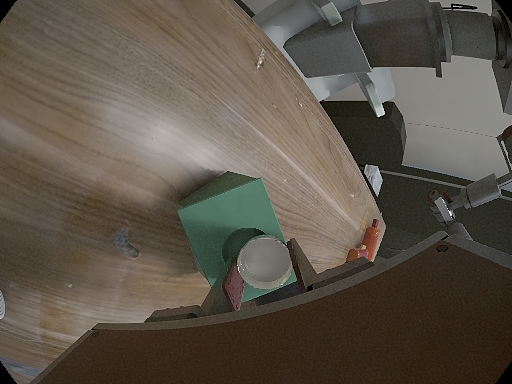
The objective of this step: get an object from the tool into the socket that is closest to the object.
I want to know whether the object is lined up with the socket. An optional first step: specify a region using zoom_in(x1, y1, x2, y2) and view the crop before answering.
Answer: zoom_in(200, 180, 330, 310)
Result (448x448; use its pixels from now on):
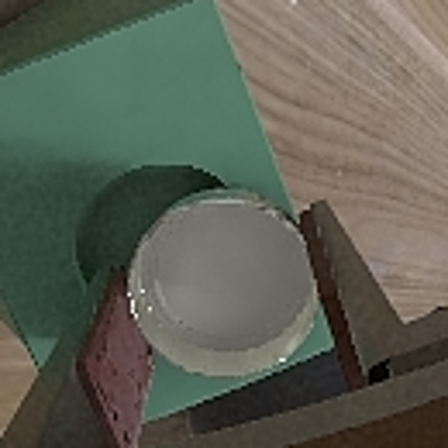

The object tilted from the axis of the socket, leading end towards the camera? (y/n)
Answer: no

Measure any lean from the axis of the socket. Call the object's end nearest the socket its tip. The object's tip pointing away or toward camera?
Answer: away

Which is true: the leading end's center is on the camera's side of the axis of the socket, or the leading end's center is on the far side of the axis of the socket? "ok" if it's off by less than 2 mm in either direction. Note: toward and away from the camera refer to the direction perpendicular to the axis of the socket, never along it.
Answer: far side

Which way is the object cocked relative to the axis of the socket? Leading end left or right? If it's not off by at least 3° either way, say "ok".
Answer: right

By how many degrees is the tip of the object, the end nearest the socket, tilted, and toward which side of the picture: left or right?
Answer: 10° to the right

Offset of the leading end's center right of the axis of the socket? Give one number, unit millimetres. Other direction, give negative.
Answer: +11.0
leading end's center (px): (226, 272)
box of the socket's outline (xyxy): [73, 164, 256, 337]
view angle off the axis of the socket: 18°
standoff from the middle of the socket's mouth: 5.1 mm
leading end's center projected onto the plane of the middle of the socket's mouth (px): (223, 265)
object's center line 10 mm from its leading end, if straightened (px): (234, 287)
